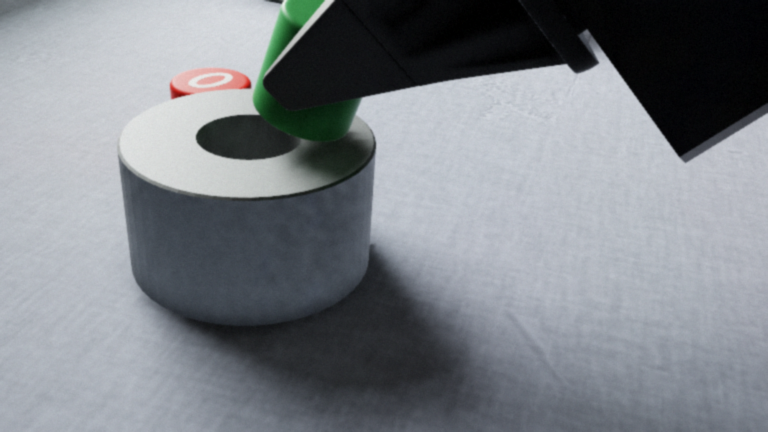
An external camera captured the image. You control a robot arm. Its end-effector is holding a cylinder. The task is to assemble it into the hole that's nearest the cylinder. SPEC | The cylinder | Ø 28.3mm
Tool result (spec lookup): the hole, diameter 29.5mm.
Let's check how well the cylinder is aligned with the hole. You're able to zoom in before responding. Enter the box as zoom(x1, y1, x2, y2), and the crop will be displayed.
zoom(140, 0, 470, 330)
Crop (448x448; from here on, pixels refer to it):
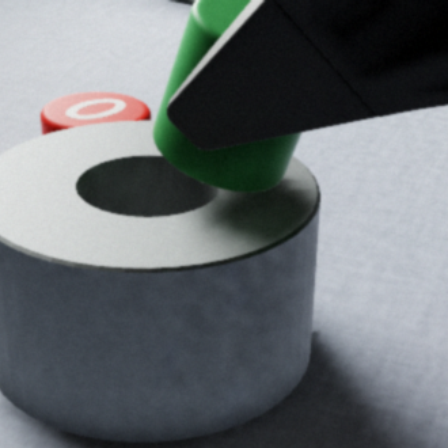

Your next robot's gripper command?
Tilt the cylinder's rear end 16.8° left and 6.1° away from the camera, pivoting on its bottom. Shift the cylinder 14.2 mm left and 0.7 mm towards the camera. Then push it straight in.
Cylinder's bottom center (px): (218,154)
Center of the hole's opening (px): (149,184)
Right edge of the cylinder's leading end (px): (283,172)
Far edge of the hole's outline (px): (150,155)
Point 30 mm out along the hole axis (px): (145,42)
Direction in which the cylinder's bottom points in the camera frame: [-0.36, 0.76, 0.53]
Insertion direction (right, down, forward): [-0.06, 0.86, 0.51]
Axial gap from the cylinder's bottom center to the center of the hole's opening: 6.5 mm
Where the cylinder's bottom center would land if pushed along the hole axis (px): (217,183)
